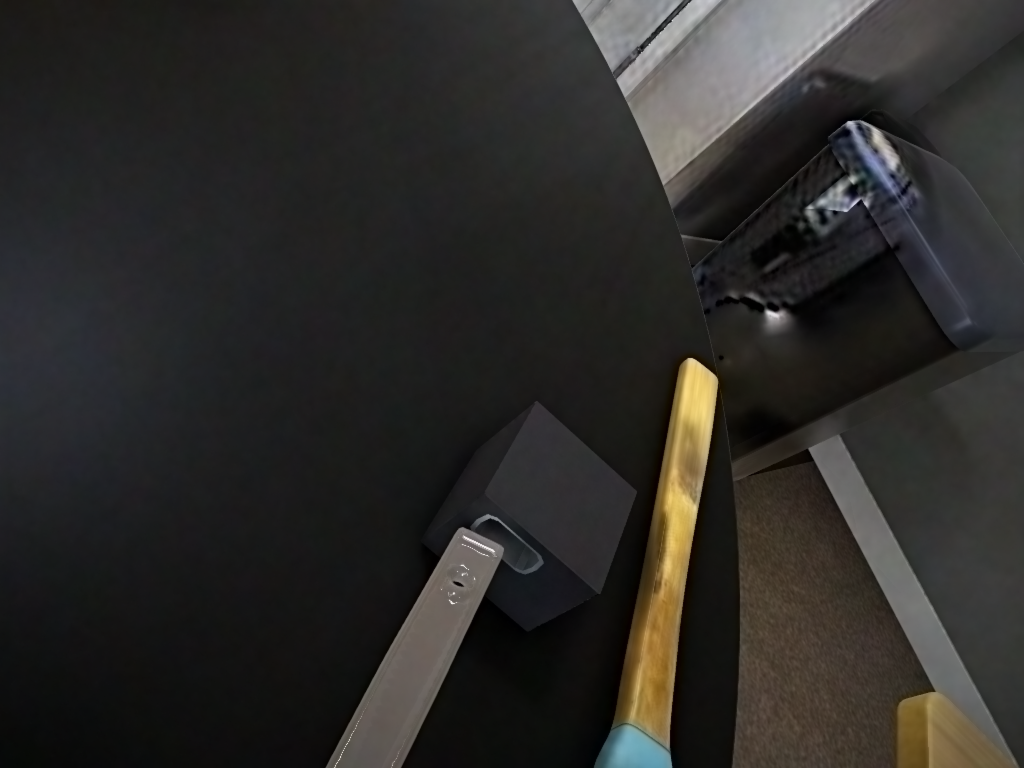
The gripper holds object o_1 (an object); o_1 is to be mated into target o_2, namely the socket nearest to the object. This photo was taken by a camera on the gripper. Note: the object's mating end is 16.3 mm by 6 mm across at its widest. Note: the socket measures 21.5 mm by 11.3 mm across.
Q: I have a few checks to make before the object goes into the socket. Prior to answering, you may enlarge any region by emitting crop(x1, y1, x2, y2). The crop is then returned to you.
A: crop(310, 400, 570, 660)
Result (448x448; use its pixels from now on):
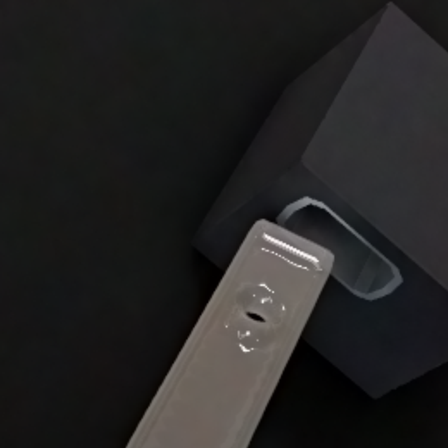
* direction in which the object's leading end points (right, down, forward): [0.30, -0.46, 0.83]
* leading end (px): (294, 241)

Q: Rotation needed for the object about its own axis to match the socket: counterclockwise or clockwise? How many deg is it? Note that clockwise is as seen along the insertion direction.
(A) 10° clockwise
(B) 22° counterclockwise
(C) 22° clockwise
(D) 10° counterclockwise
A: C

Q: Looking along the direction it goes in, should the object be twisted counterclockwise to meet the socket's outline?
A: No.

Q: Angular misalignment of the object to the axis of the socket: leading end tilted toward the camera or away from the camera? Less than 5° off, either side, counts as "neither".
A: away
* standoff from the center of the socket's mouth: 3.1 mm
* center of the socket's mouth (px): (339, 249)
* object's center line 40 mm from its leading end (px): (208, 403)
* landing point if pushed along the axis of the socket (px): (301, 229)

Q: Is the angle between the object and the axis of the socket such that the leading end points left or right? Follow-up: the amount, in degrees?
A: 0°

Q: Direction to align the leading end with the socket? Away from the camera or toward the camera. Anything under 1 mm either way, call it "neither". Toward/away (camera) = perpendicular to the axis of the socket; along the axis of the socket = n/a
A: neither
